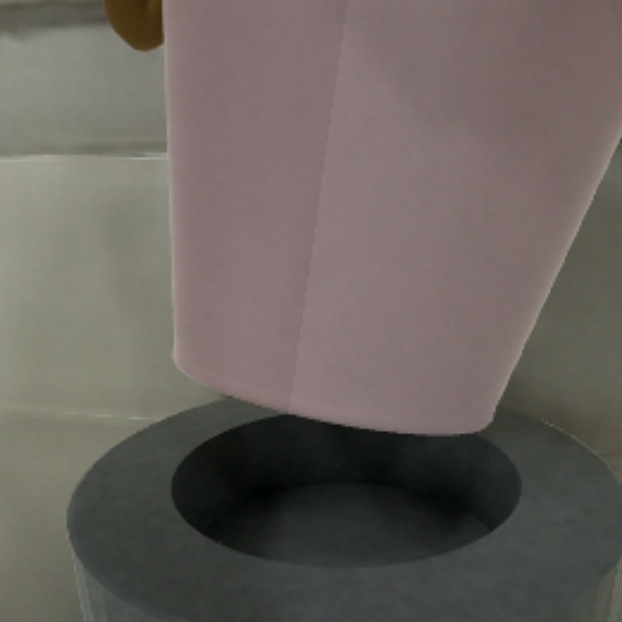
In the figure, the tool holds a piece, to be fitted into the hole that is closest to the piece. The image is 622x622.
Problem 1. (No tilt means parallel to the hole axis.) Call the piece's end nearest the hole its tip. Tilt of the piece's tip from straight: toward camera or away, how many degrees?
Toward, 8°

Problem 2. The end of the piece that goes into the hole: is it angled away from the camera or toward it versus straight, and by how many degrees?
Toward the camera, 8°

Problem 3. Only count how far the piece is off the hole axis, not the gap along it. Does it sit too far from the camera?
Yes.

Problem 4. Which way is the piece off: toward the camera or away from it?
Away from the camera, 2.4 mm.

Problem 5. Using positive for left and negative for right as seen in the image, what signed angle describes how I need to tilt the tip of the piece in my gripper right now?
-12°

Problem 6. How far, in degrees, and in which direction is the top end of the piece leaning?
12° to the right

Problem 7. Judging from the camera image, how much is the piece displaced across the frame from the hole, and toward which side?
2.2 mm toward the left
